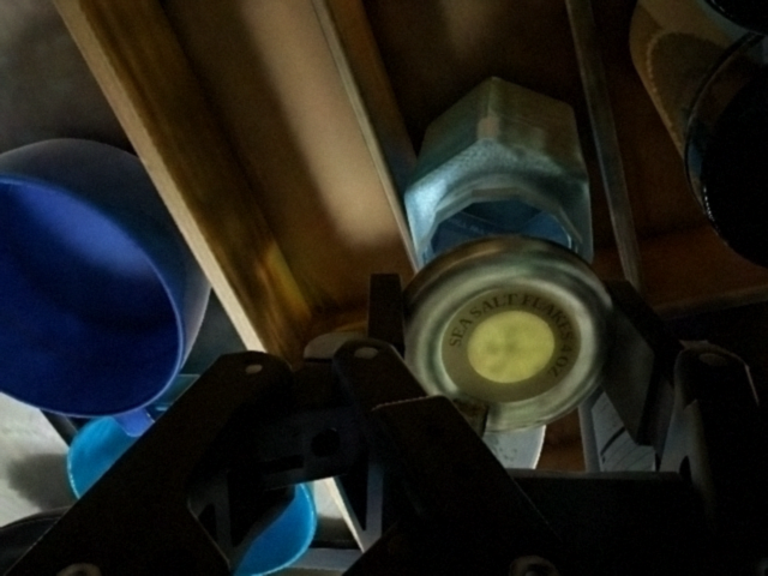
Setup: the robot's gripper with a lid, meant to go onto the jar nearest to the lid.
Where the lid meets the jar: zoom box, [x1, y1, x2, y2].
[390, 80, 760, 450]
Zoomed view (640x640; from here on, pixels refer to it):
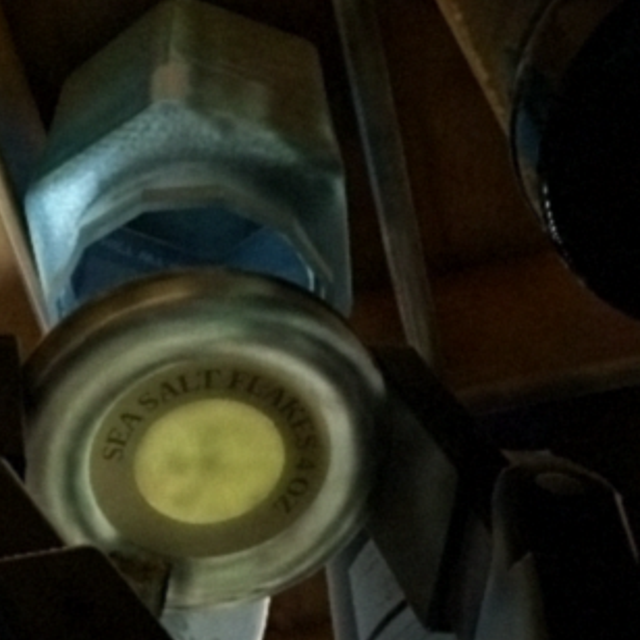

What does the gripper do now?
Swing the lid's tail end 10° to the left and 3° further from the camera, pivoting on its leading end. Then slide it straight on.
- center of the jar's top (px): (189, 326)
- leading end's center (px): (191, 437)
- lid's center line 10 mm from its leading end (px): (204, 482)
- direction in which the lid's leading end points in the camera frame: [-0.02, -0.50, 0.87]
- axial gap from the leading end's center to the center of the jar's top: 27.4 mm
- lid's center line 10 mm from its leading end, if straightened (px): (191, 486)
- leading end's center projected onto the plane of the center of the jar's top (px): (192, 327)
